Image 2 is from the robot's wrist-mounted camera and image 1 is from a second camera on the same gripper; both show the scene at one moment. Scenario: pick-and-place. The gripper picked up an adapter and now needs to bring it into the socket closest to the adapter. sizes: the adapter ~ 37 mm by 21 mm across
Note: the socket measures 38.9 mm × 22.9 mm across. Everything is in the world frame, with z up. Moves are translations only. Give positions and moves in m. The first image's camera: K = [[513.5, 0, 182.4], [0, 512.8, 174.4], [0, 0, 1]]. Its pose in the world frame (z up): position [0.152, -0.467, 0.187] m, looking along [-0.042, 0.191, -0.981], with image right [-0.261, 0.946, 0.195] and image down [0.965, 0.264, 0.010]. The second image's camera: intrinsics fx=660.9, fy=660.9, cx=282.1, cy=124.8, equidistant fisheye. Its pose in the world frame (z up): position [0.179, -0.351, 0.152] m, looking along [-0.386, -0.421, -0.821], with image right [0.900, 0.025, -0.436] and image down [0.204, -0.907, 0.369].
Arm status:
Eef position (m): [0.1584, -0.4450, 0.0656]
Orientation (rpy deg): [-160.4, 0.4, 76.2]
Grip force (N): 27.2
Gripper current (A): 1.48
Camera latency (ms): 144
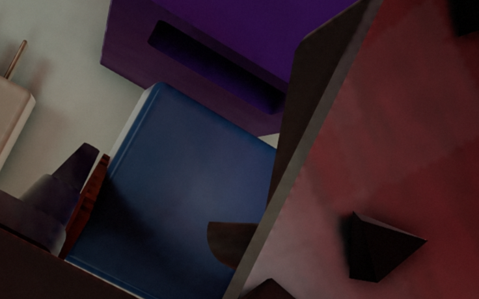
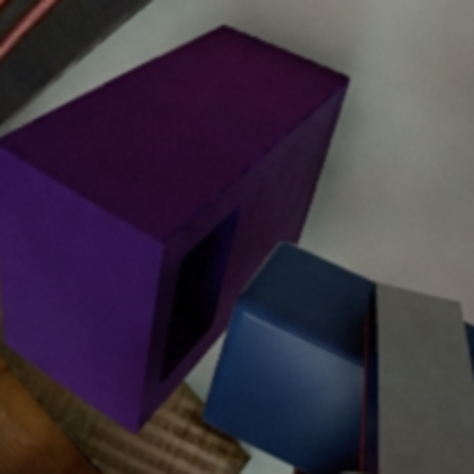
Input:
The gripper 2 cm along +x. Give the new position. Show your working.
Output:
Now at [0.1584, -0.4450, 0.0656]
Move by [0.0200, 0.0000, 0.0000]
x: 0.1584 + 0.0200 = 0.1784
y: -0.4450 + 0.0000 = -0.4450
z: 0.0656 + 0.0000 = 0.0656
Final answer: [0.1784, -0.4450, 0.0656]

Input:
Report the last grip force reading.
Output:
27.2 N
